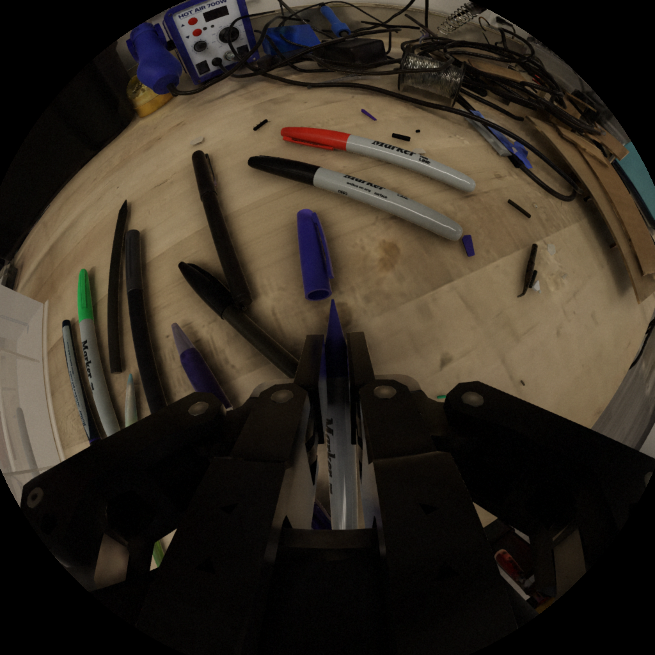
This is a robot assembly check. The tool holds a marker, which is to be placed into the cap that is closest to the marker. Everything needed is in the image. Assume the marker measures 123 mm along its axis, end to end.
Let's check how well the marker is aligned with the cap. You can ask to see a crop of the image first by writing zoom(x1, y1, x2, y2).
zoom(290, 250, 400, 360)
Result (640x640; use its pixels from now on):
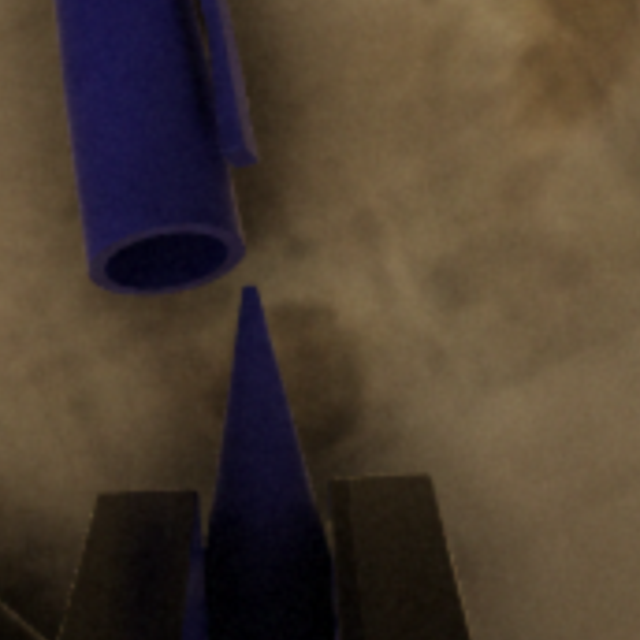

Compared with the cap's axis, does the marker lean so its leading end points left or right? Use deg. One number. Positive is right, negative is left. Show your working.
Leading end at [249, 286]
20 mm back along its center line: [266, 565]
If it were straight, that would be at [301, 559]
The difference has a component of 34.8 px left
At about 14.99 px/mm, that's 34.8 / 14.99 = 2.3 mm
Its rear end leans asin(2.3 / 20) = 7° that way, so its leading end points right
Final answer: +7

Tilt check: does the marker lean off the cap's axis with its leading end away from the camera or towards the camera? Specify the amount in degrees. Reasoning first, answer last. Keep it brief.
If it were straight, the marker would be seen about 67° from end-on
It's seen about 69° from end-on
Its rear end leans 69 - 67 = 2° away from the camera, so its leading end points towards the camera
Final answer: towards, 2 degrees

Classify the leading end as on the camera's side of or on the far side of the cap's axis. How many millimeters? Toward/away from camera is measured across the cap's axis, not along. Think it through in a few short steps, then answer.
Leading end at [249, 286], cap at [166, 261]
Gap along the axis ≈ 4.5 mm
Pushed straight in, it lands at [238, 229]
Its miss has a component of 18.4 px towards the camera
Scale that way ≈ 5.87 px/mm
Offset = 18.4 / 5.87 = 3.1 mm
Final answer: camera's side, 3.1 mm

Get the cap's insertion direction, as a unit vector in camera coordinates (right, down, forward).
[-0.16, -0.94, 0.30]

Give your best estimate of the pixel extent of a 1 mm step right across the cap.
13.5

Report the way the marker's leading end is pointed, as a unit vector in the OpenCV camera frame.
[-0.05, -0.97, 0.26]

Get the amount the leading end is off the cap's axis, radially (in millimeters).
6.4 mm
